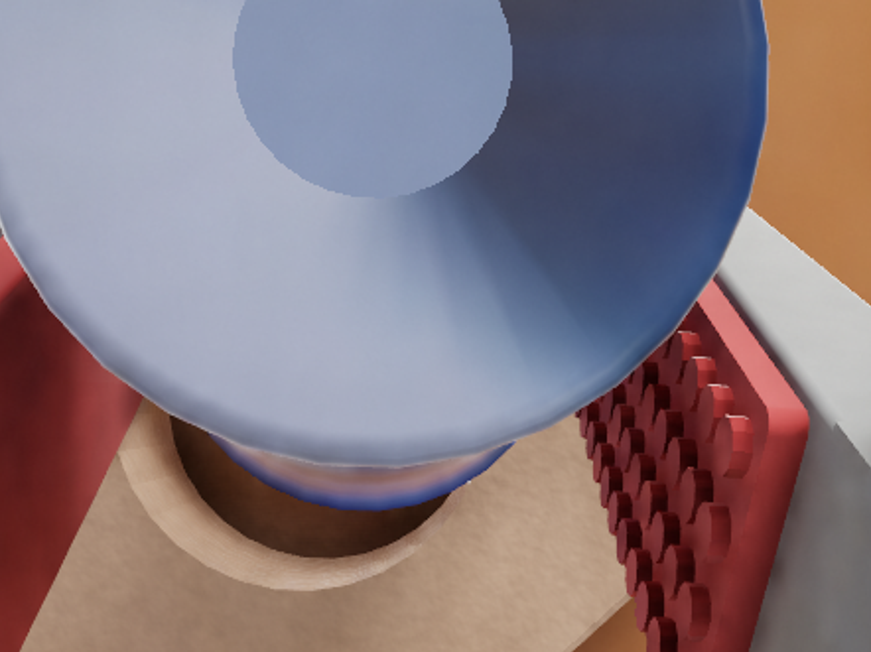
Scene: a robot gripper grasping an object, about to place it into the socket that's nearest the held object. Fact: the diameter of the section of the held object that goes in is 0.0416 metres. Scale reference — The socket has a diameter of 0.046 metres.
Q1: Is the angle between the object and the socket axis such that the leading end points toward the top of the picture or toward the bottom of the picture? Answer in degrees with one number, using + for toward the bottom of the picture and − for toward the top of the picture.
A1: +4
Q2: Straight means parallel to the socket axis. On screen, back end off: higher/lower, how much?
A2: Higher, 4°
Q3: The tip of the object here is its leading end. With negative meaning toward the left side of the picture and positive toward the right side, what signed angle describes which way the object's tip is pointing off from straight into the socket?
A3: -4°
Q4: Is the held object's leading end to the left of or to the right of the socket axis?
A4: right
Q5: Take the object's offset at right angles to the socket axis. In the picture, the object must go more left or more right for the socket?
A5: More left
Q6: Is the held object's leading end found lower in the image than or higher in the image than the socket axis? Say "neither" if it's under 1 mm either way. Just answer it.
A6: higher
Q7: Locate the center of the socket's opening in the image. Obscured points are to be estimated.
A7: [298, 402]
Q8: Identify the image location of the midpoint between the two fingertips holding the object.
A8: [371, 251]
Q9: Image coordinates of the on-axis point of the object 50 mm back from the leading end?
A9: [369, 191]
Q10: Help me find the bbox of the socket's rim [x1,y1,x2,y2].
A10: [110, 210, 488, 590]
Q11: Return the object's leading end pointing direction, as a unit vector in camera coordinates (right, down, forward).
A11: [-0.04, 0.01, 1.00]
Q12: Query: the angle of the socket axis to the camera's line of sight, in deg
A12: 7°
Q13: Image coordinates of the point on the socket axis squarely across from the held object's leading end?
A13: [278, 401]
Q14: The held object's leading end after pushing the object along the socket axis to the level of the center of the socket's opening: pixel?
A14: [375, 325]
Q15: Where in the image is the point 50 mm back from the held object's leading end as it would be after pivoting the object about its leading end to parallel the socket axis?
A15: [313, 247]
